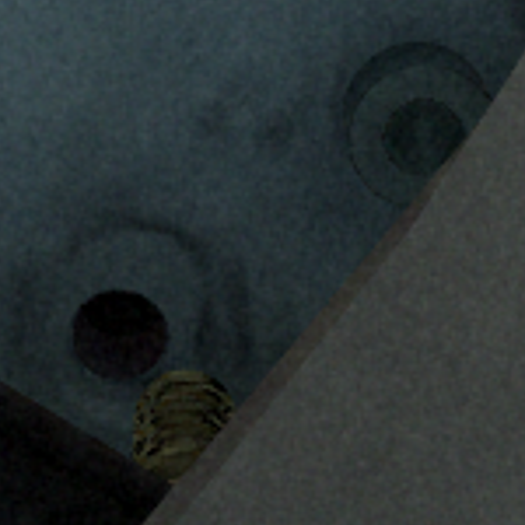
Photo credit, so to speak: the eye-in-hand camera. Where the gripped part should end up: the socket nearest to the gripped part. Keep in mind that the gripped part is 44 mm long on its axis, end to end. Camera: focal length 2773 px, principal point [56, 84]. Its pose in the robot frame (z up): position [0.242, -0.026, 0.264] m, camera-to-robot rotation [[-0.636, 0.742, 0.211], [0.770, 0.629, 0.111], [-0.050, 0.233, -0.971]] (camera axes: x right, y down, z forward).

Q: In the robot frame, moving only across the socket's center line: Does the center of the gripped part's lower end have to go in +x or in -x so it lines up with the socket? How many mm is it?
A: 7 mm +x

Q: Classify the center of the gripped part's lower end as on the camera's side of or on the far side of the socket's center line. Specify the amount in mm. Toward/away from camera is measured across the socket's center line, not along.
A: 4 mm to the camera's side

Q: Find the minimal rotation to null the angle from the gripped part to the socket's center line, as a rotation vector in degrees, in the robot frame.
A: [-1, 0, 0]

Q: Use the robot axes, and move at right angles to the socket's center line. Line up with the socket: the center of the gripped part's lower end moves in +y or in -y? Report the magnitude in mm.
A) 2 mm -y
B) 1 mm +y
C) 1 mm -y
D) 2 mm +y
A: A

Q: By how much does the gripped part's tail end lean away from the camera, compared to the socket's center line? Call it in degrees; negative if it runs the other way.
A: 0

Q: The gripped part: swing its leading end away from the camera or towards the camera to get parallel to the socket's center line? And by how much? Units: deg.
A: 0 degrees

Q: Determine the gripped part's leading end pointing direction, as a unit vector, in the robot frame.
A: [0.00, 0.01, -1.00]

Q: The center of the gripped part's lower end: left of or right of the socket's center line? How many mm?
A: 6 mm right

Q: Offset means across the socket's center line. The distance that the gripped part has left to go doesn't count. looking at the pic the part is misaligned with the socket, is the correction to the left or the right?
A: to the left
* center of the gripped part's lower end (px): [189, 410]
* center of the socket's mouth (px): [118, 337]
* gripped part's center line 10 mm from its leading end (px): [188, 457]
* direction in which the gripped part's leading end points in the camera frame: [0.06, -0.23, 0.97]
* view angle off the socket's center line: 19 degrees
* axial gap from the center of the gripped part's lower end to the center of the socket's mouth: 29 mm
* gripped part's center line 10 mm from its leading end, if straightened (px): [189, 458]
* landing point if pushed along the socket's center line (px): [190, 292]
